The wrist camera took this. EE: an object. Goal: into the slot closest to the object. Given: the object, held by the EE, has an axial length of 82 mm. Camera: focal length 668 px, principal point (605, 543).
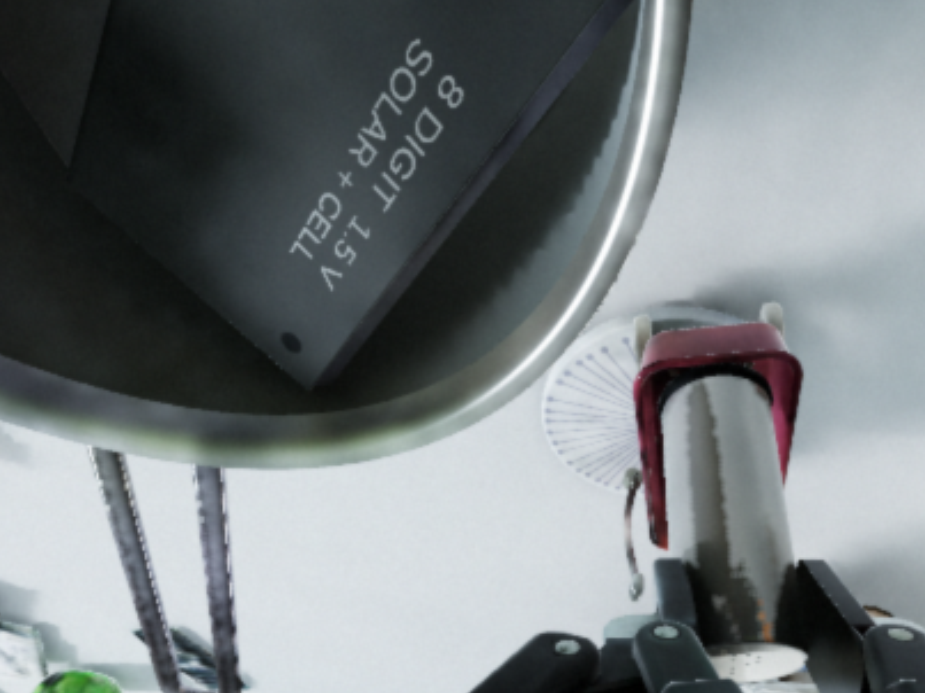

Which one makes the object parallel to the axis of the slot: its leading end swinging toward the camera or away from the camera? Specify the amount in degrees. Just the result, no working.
4.5° away
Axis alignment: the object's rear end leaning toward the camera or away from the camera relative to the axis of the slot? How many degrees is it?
4.5° away
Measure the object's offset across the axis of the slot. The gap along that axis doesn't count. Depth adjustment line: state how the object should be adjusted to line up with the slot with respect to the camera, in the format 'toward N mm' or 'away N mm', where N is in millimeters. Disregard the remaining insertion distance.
away 35.0 mm
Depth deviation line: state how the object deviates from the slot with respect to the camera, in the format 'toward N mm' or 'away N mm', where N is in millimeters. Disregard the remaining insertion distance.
toward 35.0 mm
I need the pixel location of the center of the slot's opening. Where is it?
(715, 471)
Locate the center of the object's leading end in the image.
(714, 402)
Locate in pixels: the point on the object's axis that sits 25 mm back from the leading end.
(721, 470)
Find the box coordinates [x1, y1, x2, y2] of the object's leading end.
[658, 361, 772, 437]
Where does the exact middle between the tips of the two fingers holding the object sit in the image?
(735, 592)
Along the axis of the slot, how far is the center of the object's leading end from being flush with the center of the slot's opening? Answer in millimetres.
1.7 mm
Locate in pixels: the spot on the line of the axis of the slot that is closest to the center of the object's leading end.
(715, 475)
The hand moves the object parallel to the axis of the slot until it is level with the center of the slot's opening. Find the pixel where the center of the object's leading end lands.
(714, 397)
